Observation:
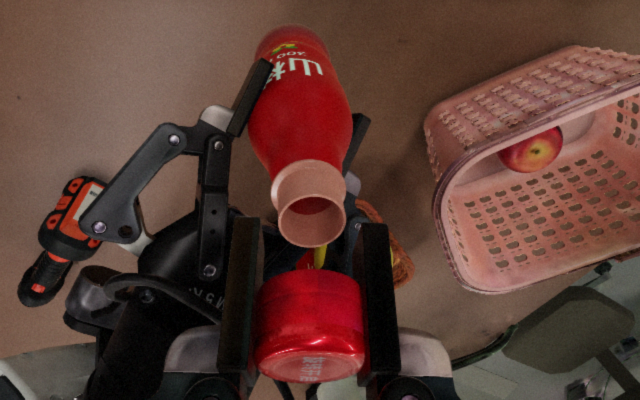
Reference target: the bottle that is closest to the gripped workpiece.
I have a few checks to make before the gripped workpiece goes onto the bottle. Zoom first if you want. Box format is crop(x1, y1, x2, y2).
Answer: crop(160, 110, 450, 400)
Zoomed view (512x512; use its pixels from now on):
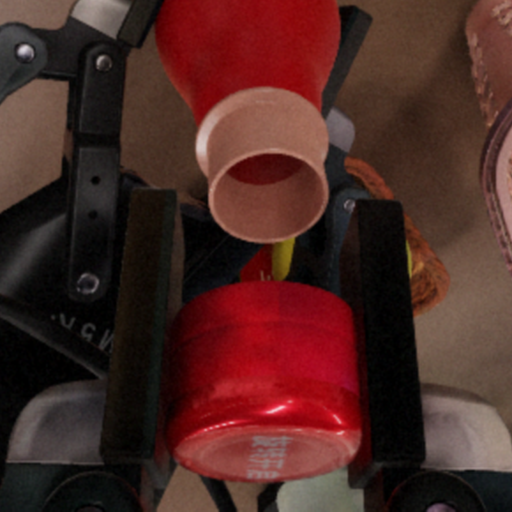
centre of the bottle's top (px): [269, 199]
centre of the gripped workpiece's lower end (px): [265, 326]
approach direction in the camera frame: [-0.08, -0.59, 0.81]
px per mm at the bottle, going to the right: 5.1
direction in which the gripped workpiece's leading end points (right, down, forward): [-0.03, -0.77, 0.64]
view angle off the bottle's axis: 39.3 degrees
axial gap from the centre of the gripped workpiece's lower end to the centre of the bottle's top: 35.4 mm
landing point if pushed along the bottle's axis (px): [253, 183]
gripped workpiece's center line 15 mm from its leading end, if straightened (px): [272, 413]
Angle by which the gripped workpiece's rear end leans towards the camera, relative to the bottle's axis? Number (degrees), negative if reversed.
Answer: -13.9
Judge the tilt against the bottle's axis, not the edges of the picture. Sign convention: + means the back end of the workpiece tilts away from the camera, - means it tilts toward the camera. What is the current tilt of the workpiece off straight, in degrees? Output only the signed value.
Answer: +13.9
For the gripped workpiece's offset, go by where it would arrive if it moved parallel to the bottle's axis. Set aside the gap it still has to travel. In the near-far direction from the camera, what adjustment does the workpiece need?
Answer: Move it farther from the camera.
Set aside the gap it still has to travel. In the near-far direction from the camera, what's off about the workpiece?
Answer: It's too near the camera.
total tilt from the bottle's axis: 14.4 degrees
